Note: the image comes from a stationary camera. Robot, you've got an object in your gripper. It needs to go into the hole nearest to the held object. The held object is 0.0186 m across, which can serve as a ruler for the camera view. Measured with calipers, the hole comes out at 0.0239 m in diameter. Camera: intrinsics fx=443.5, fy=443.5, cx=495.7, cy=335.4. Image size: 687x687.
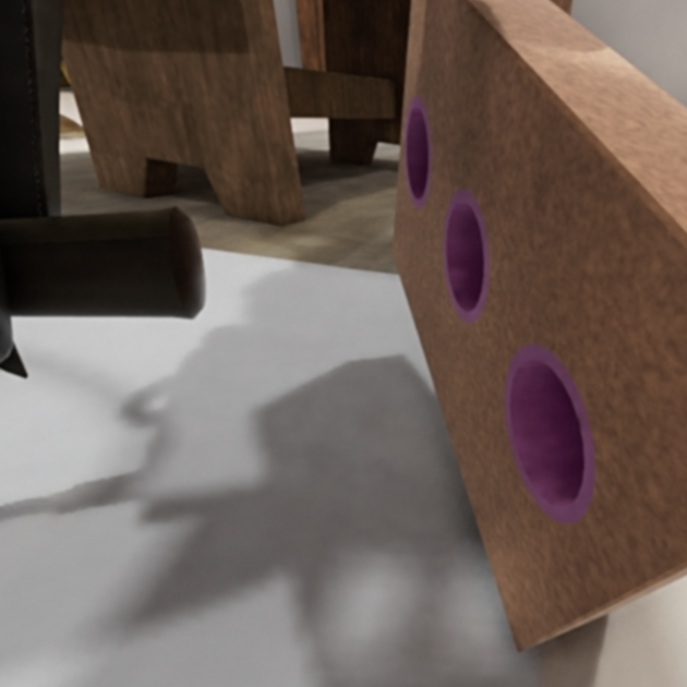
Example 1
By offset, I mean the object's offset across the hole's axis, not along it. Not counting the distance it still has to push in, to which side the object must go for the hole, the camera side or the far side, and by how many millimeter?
To the far side, 4.3 mm.
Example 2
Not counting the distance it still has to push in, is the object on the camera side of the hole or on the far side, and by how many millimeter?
On the camera side, 4.3 mm.
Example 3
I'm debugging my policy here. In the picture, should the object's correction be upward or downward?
Downward
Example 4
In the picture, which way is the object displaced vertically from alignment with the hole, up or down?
Up
